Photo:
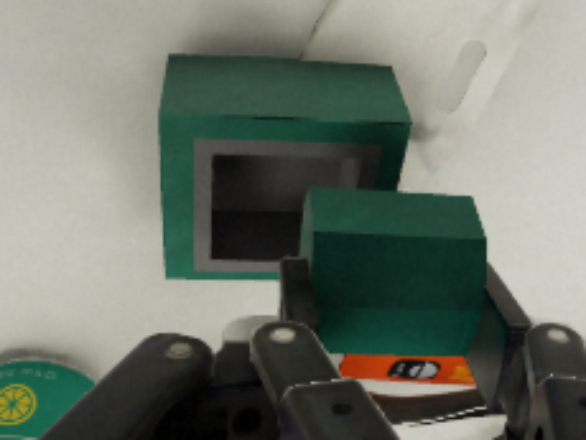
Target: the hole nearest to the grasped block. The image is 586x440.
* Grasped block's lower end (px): [376, 223]
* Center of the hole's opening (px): [281, 212]
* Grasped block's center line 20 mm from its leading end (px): [384, 275]
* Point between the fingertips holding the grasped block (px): [383, 291]
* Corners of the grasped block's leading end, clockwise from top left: [305, 190], [455, 199], [440, 252], [299, 246]
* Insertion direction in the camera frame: [-0.07, -0.67, 0.74]
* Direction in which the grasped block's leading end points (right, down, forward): [-0.02, -0.64, 0.77]
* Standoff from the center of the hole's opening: 13.5 mm
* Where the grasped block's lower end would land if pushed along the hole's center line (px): [368, 191]
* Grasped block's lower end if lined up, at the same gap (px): [284, 244]

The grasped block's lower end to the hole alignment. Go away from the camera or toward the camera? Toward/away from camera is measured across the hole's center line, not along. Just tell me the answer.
Away

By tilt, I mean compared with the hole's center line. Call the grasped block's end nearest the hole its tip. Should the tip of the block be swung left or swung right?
It should be swung left.

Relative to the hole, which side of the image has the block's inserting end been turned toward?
Right

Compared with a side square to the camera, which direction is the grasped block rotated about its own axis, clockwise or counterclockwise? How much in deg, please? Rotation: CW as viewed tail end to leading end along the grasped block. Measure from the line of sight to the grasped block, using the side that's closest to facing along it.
16° clockwise

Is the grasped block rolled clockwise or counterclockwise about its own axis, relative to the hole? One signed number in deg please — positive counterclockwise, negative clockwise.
1
